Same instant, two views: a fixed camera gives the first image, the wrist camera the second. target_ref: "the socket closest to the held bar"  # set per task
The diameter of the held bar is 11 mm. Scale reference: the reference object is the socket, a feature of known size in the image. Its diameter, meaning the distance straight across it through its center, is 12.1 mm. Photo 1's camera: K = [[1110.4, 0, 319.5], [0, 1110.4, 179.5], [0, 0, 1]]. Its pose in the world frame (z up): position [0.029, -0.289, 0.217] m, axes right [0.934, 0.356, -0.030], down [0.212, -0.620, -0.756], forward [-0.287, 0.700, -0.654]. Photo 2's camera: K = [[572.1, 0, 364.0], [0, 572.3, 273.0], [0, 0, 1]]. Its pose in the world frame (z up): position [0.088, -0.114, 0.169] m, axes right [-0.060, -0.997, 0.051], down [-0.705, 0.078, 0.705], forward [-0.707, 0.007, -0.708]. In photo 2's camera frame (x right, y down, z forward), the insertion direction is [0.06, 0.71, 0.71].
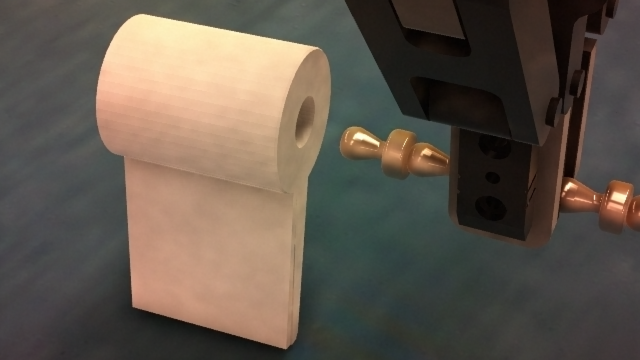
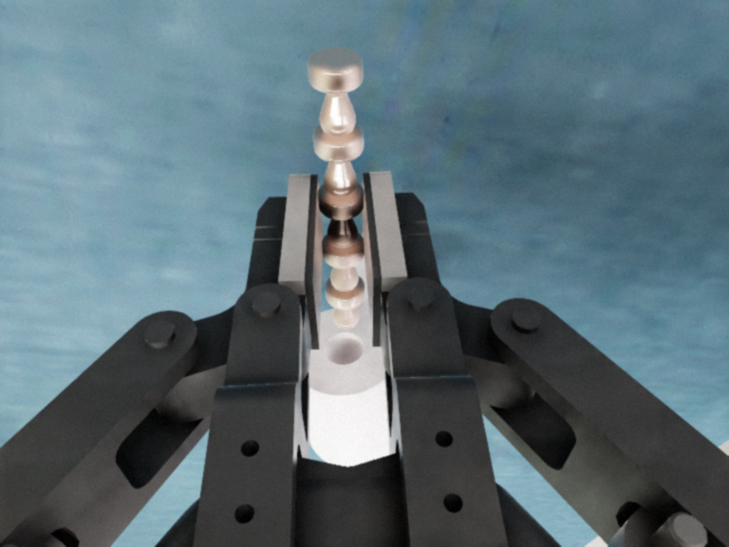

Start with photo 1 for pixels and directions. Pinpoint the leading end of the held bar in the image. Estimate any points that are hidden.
(343, 140)

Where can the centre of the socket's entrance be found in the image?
(305, 121)

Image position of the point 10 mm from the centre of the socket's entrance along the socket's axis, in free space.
(346, 130)

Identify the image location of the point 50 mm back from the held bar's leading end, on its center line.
(561, 194)

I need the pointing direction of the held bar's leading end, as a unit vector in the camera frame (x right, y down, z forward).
[-0.91, -0.24, 0.33]

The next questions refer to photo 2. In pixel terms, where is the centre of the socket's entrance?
(344, 348)

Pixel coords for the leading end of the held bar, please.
(346, 322)

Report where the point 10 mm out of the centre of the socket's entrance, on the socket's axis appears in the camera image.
(341, 327)

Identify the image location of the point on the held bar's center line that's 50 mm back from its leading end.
(340, 183)

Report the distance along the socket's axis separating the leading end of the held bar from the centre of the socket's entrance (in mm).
9.8 mm

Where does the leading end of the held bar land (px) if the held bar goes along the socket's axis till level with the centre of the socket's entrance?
(349, 342)

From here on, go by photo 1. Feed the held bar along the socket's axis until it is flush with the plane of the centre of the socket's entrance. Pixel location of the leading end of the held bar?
(303, 132)

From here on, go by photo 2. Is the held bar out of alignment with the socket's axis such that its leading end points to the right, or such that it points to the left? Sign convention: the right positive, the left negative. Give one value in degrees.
-3

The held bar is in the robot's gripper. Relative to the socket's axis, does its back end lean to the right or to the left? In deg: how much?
Right, 3 deg

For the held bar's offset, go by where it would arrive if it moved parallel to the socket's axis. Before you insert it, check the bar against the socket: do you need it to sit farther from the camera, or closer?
Closer

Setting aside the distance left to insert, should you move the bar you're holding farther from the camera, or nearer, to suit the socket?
Nearer

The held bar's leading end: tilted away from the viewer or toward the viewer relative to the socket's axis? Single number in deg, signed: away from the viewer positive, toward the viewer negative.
+1
